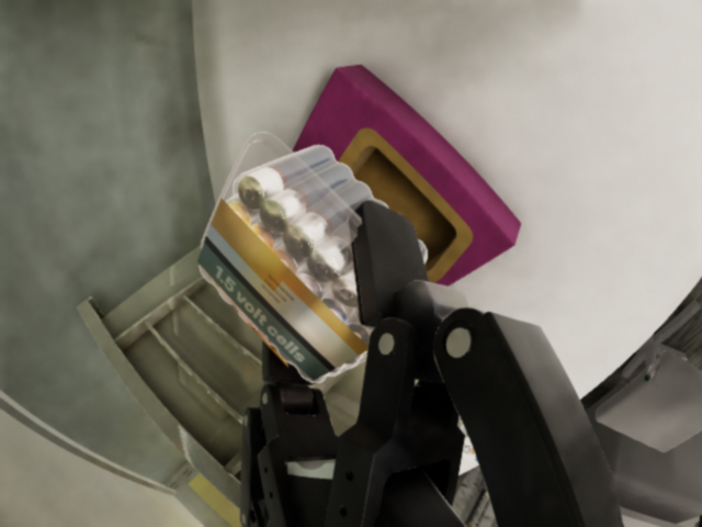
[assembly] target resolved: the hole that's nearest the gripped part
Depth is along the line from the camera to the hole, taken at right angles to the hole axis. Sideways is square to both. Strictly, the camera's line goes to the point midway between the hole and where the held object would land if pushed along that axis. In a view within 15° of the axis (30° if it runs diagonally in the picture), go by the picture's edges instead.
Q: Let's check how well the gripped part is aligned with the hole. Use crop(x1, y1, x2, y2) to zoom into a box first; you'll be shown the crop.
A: crop(220, 20, 580, 380)
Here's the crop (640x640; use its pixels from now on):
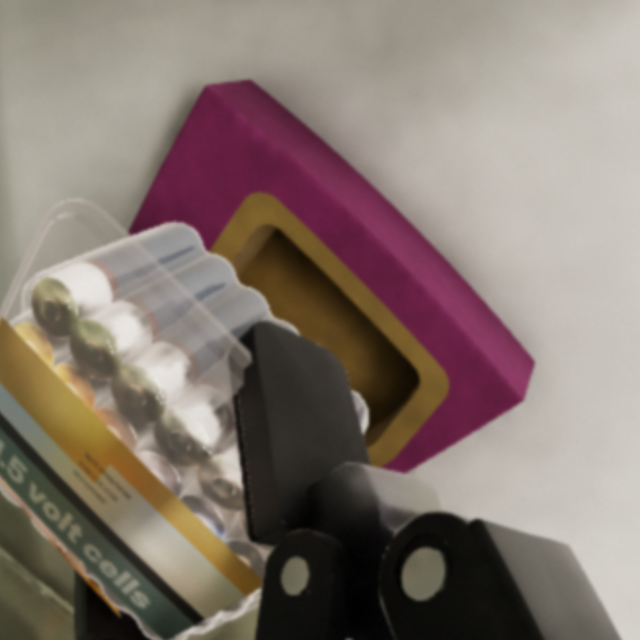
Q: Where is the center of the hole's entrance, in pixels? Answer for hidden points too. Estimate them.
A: (296, 361)
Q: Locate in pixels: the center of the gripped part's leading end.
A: (215, 393)
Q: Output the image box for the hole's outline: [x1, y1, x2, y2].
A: [186, 225, 417, 473]
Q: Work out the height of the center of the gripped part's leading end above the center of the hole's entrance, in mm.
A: 47.4
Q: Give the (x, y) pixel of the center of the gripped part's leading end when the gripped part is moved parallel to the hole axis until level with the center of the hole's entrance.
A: (309, 312)
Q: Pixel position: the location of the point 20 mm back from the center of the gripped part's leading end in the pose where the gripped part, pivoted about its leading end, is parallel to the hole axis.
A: (160, 440)
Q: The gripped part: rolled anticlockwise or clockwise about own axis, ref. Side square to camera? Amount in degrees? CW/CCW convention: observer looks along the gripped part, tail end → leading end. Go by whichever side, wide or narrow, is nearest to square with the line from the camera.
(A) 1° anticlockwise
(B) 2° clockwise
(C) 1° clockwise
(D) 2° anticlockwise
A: D
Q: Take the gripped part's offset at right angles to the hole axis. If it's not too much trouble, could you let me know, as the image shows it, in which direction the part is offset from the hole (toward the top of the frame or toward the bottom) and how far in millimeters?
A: Toward the top of the frame, 8.1 mm
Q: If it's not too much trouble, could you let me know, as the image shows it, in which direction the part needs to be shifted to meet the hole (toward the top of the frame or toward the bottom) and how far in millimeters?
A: Toward the bottom of the frame, 8.1 mm
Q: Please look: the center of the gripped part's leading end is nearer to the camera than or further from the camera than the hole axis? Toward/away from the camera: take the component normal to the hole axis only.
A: Nearer
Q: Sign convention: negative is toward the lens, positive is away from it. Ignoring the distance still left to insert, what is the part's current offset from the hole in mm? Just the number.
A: -16.1
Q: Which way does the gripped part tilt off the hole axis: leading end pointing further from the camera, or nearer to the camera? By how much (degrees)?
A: 11° further
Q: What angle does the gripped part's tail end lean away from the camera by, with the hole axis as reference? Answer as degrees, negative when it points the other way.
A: -11
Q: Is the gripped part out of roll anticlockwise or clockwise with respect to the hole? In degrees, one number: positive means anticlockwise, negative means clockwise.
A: -1
